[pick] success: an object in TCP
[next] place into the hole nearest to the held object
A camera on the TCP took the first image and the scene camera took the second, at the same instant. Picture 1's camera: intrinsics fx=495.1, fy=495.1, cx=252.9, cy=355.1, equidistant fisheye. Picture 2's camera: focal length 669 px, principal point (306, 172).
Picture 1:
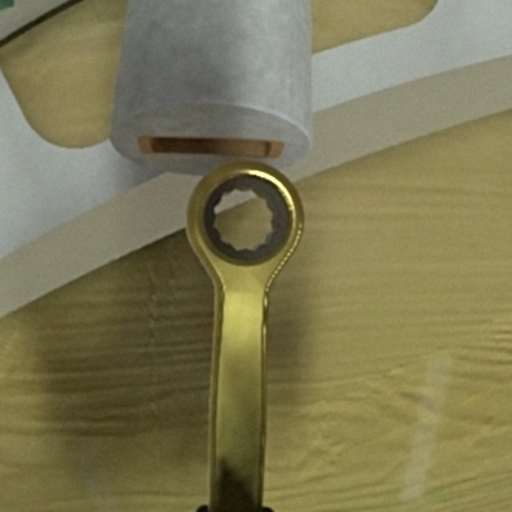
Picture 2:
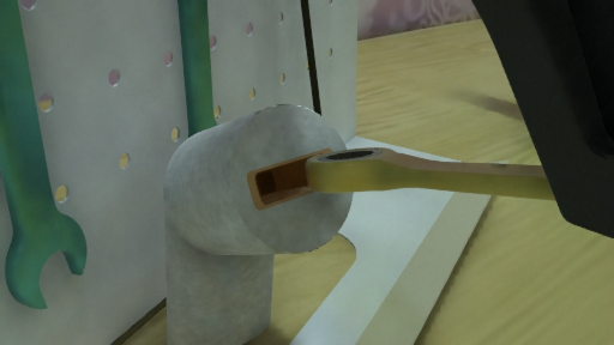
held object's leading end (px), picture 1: (246, 161)
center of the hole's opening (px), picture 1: (210, 146)
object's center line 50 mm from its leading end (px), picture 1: (237, 421)
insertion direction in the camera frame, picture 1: [0.03, -1.00, -0.04]
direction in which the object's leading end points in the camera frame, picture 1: [0.04, -0.98, -0.20]
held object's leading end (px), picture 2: (323, 167)
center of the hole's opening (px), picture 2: (295, 178)
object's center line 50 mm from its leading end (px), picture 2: (484, 177)
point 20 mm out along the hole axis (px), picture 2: (343, 169)
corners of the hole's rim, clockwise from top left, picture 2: (253, 173), (325, 151), (334, 181), (262, 206)
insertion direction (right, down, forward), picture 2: [-0.56, 0.11, 0.82]
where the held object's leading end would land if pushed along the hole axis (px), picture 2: (316, 168)
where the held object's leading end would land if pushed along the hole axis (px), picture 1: (247, 147)
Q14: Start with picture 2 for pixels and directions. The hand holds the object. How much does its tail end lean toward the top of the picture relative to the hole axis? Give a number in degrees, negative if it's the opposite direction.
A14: -9
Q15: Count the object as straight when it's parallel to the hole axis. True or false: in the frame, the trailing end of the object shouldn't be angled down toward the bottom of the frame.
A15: True
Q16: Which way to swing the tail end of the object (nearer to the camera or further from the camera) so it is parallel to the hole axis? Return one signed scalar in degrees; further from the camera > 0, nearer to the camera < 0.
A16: -1
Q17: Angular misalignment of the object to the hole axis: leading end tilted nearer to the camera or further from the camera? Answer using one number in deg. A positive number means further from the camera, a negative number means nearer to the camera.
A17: -1
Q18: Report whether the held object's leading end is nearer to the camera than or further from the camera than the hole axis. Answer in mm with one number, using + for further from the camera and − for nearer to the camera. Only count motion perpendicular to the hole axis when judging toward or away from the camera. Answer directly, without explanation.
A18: 6.8
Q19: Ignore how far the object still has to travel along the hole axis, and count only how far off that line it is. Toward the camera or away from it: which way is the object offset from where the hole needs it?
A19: Away
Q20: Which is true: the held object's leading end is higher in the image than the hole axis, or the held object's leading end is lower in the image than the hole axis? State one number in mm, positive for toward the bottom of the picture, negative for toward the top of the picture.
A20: -1.3
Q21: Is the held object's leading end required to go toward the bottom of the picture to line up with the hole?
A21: yes
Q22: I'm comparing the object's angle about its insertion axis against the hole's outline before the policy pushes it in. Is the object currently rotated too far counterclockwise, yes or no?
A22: No.
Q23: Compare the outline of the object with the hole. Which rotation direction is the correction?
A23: Counterclockwise
